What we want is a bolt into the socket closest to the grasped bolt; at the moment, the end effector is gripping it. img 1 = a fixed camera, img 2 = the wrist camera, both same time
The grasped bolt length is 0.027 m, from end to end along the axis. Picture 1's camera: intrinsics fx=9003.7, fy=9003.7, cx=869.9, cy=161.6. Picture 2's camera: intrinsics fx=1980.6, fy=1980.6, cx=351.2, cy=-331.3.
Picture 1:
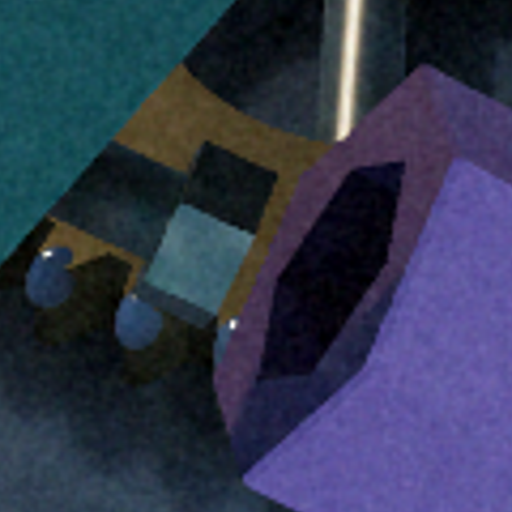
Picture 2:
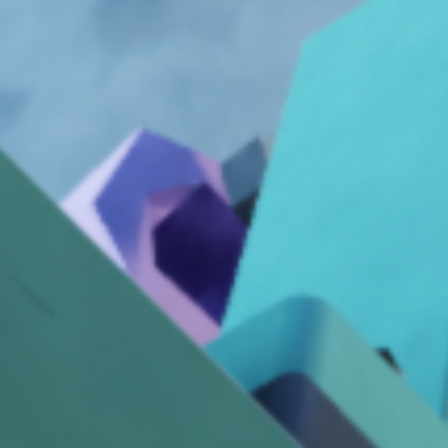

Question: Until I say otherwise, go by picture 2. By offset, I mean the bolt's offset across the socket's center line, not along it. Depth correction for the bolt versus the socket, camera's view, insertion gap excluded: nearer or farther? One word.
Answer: nearer
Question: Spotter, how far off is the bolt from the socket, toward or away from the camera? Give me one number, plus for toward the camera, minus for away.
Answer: -2.8 mm
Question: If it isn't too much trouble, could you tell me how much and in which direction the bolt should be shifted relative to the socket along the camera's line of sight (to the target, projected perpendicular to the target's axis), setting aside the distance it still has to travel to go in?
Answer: 2.8 mm toward the camera
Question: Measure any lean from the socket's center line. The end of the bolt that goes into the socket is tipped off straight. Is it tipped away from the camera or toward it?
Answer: toward
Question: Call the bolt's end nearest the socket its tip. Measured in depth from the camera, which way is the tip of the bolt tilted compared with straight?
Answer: Toward the camera
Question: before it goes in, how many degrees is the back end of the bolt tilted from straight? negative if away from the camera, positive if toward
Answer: -14°
